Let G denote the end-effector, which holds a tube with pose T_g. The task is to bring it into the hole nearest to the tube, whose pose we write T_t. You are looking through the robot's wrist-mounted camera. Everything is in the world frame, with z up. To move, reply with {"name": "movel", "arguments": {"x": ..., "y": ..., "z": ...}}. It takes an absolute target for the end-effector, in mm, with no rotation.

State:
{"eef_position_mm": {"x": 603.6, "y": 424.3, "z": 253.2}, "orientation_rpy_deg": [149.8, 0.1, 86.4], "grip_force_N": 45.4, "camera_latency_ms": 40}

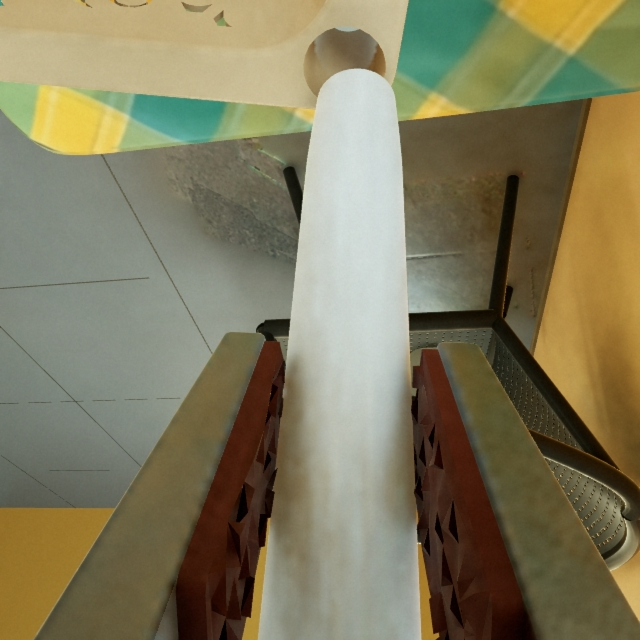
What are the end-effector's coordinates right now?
{"x": 603.6, "y": 424.3, "z": 253.2}
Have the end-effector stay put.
{"name": "movel", "arguments": {"x": 603.6, "y": 424.3, "z": 253.2}}
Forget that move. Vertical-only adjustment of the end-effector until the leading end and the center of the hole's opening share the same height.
{"name": "movel", "arguments": {"x": 603.6, "y": 424.3, "z": 246.2}}
